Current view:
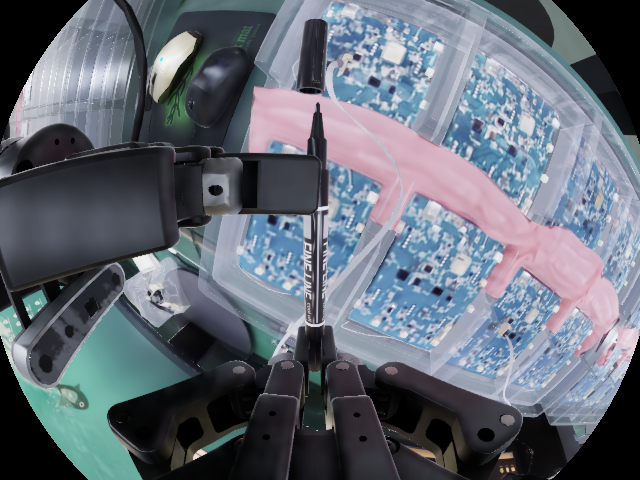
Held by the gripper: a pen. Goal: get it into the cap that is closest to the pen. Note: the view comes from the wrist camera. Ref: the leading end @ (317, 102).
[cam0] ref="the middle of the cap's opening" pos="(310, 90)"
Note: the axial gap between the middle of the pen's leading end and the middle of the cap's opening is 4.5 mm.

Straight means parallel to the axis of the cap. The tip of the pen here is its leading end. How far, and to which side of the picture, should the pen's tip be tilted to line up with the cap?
3° to the right

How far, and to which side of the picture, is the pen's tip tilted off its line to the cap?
3° to the left

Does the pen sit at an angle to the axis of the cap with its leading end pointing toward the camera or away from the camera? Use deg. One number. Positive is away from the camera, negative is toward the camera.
+1

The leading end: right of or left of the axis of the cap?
Right
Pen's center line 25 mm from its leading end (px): (316, 166)
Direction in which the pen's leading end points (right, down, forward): [0.02, -0.94, -0.34]
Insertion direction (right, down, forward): [0.07, -0.93, -0.35]
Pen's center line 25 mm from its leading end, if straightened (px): (313, 165)
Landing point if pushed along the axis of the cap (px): (318, 91)
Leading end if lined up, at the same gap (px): (309, 101)
